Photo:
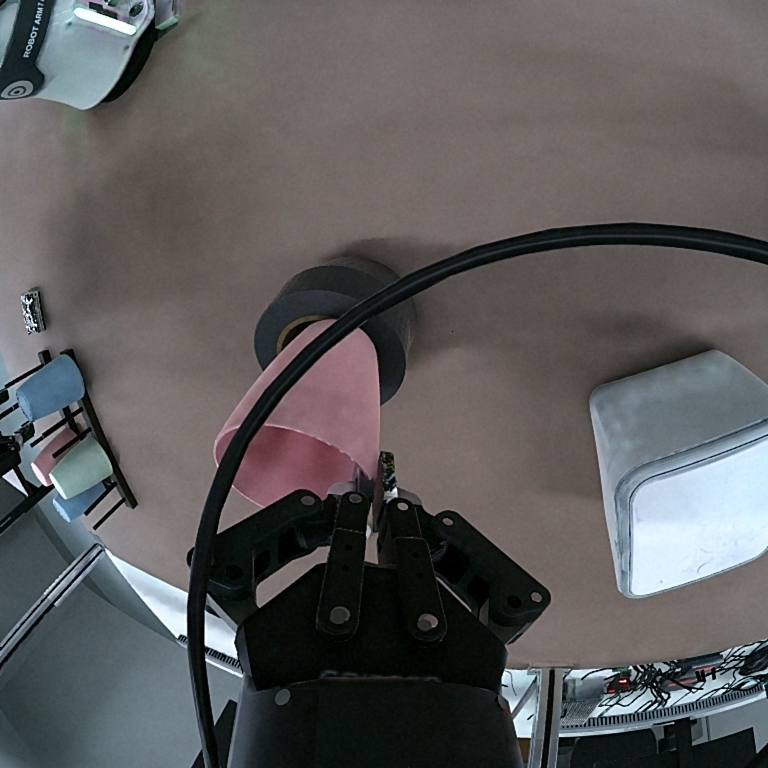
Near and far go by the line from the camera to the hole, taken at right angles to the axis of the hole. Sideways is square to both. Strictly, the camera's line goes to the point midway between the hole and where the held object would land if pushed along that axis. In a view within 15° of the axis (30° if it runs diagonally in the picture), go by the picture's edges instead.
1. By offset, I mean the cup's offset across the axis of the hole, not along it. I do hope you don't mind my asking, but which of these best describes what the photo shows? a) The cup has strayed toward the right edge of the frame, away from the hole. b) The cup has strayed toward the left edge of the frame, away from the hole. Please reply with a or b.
a
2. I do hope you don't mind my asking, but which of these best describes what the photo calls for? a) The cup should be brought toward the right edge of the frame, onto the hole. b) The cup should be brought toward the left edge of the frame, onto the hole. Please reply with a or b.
b
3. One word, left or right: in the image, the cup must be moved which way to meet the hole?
left
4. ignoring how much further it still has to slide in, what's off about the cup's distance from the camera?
it's too close
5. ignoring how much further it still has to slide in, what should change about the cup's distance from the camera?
make it farther
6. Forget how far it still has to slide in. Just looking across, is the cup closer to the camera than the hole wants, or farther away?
closer
